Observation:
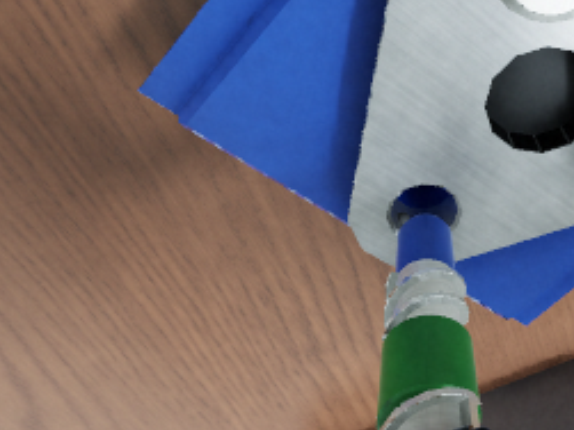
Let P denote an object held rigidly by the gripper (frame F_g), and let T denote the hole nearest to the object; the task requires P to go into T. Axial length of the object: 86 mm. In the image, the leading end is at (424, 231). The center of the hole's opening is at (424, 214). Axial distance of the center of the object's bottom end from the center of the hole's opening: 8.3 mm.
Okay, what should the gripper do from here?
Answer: Swing the object's tail end 4° away from the camera, pivoting on its leading end. Then push it straight in.

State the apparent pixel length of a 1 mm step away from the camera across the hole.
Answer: 2.5

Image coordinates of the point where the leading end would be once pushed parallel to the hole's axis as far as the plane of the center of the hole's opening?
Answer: (423, 212)

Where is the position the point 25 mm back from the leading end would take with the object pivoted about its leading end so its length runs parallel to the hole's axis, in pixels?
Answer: (428, 303)
